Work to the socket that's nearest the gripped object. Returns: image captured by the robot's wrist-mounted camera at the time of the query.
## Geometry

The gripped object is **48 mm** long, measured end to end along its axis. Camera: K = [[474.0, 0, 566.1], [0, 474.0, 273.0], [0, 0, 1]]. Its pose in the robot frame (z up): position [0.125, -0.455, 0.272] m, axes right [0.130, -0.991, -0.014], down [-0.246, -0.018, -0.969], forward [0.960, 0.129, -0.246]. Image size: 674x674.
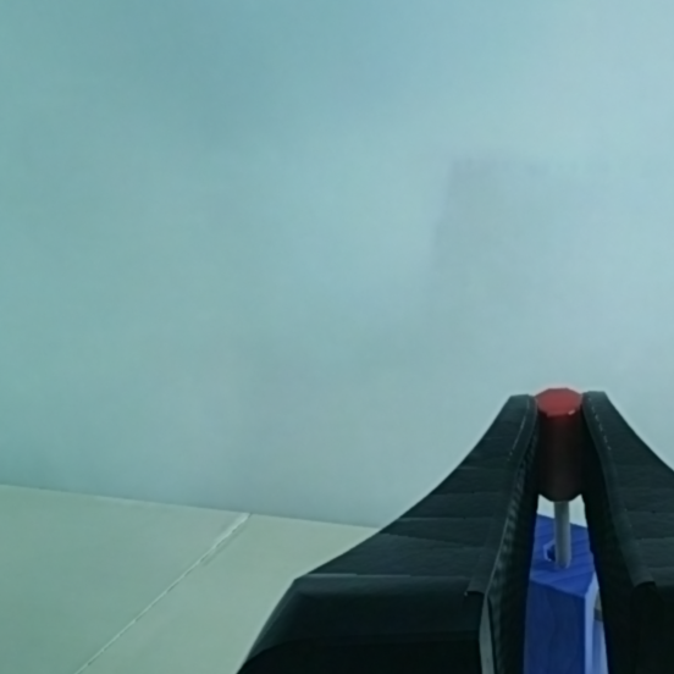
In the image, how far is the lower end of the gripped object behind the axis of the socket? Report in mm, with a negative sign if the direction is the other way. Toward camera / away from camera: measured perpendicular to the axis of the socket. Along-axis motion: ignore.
-6.5
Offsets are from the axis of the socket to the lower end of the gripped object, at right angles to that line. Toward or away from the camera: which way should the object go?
Away from the camera
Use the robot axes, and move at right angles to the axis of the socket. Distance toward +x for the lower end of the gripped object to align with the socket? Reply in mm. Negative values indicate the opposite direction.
6.2
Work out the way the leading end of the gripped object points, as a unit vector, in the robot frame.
[-0.01, -0.01, -1.00]
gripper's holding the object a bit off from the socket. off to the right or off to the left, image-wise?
to the right
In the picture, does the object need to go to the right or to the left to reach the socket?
It needs to go to the left.
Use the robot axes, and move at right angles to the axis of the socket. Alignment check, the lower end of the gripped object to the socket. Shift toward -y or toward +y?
+y
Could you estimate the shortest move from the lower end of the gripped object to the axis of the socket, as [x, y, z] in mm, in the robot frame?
[6.2, 2.6, 0.0]
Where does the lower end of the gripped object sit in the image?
(563, 566)
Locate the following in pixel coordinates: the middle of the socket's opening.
(557, 550)
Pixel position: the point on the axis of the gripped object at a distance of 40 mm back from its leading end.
(559, 428)
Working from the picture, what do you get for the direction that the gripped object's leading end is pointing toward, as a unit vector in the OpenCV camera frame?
[0.03, 0.97, 0.23]
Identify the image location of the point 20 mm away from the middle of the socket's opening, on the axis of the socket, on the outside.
(555, 487)
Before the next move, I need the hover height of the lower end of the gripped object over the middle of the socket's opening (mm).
1.2 mm
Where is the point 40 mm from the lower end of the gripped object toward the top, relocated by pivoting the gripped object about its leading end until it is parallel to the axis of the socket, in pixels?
(560, 430)
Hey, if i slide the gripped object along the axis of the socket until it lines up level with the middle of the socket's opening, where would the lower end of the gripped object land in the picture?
(563, 570)
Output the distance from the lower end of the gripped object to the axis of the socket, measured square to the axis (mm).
6.7 mm
